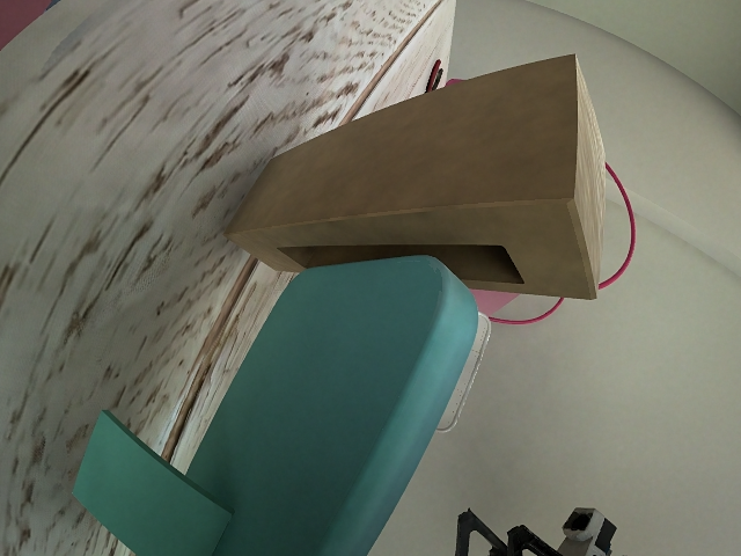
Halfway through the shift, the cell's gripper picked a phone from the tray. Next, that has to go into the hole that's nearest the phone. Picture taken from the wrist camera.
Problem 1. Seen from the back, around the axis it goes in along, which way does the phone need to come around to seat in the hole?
Clockwise
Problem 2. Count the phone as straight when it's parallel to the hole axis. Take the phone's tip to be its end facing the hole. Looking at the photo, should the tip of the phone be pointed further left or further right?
It should be pointed further left.
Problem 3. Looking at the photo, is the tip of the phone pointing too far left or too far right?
It's pointing too far right.
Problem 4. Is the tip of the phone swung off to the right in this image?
Yes.
